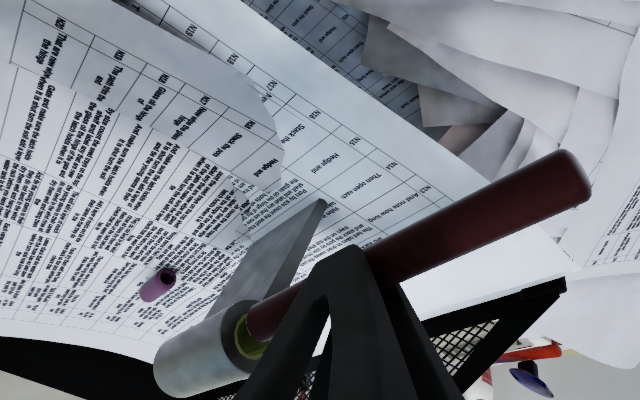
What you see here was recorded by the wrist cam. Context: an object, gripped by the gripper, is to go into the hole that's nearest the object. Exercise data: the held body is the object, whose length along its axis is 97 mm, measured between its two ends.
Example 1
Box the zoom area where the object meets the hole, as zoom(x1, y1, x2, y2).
zoom(200, 280, 300, 380)
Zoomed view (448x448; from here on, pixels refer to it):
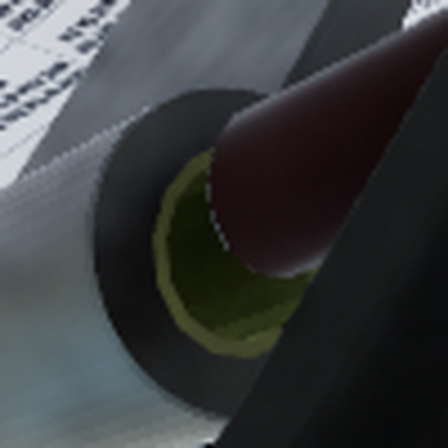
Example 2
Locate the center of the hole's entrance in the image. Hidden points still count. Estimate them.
[240, 247]
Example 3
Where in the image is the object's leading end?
[258, 197]
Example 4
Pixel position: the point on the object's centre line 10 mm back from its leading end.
[355, 151]
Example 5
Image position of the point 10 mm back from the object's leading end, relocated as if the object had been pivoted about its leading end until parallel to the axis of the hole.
[338, 160]
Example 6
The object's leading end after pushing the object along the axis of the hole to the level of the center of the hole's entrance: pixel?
[228, 210]
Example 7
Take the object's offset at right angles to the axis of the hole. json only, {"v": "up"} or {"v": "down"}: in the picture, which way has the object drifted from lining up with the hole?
{"v": "up"}
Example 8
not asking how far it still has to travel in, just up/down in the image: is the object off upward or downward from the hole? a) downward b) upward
b
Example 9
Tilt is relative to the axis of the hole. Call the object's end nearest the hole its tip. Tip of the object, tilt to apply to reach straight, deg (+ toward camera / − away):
-9°
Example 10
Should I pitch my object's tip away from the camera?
Yes.
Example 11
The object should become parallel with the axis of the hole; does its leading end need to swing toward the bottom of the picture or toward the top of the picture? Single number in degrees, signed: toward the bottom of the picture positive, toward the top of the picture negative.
-1
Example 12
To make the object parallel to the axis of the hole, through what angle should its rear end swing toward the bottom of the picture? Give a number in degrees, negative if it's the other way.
1
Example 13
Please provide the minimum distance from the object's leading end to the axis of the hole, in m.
0.003
